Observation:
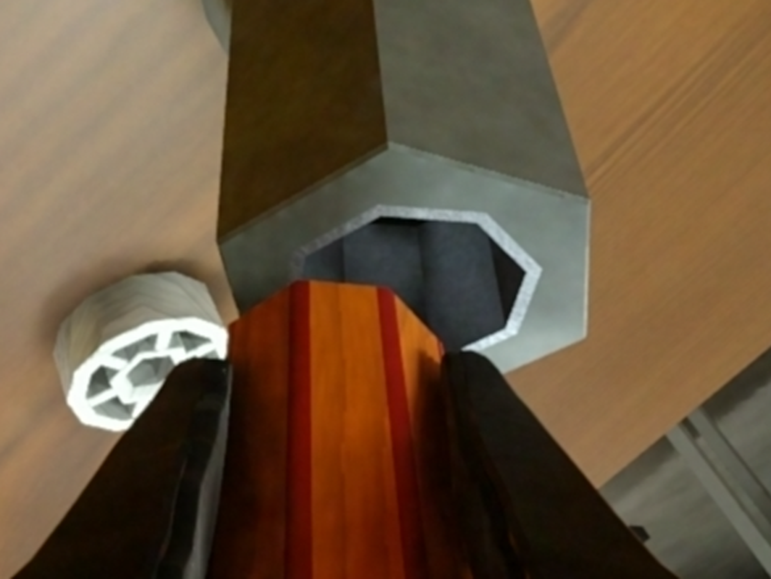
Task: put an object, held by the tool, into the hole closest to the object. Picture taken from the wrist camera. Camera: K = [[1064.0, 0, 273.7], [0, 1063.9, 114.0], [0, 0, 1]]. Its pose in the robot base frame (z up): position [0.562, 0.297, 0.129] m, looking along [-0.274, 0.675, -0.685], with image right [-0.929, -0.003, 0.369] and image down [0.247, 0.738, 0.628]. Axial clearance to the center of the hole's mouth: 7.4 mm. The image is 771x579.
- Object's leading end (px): [329, 366]
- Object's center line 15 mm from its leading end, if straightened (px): [334, 506]
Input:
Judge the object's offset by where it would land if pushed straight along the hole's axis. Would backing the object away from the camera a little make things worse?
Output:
Yes
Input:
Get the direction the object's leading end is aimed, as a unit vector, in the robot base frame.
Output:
[-0.38, 0.25, -0.89]
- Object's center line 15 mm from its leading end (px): [333, 483]
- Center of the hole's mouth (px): [408, 294]
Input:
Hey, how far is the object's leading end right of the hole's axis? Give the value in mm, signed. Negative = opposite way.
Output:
-8.5
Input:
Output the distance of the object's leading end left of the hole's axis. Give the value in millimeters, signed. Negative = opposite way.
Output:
8.5
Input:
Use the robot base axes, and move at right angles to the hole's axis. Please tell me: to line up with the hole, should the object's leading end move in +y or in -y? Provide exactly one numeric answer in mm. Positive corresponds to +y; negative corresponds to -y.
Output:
-2.4
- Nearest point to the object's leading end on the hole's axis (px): [415, 352]
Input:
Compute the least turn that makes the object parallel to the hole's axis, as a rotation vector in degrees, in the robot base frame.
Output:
[-12, -1, 5]
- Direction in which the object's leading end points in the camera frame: [0.02, -0.47, 0.88]
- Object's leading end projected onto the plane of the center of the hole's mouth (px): [327, 308]
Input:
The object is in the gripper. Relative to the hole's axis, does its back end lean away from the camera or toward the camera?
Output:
Toward
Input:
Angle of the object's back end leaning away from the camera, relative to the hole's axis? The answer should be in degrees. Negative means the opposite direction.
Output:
-13
